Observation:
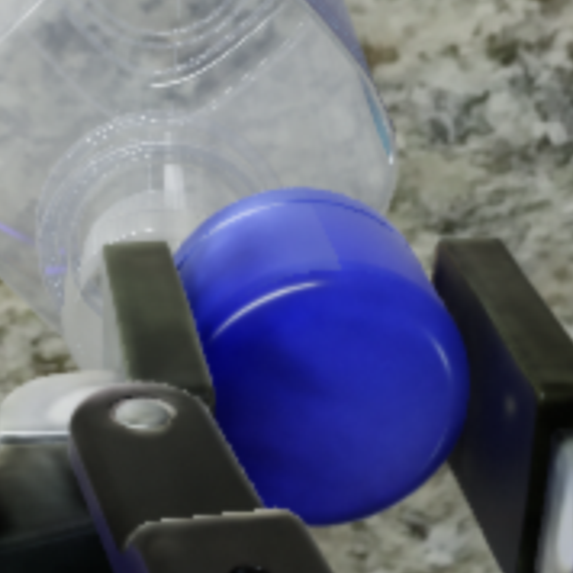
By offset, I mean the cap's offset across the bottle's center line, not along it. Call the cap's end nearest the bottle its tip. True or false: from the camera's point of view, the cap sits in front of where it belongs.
True
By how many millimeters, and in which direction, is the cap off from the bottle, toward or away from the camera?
7.2 mm toward the camera
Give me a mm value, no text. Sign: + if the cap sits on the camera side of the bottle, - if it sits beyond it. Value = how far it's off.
7.2
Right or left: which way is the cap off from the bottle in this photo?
It's off to the right.
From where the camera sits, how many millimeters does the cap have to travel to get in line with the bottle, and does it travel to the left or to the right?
14.8 mm, to the left
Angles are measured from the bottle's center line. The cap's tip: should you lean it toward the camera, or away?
toward
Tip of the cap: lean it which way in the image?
Right
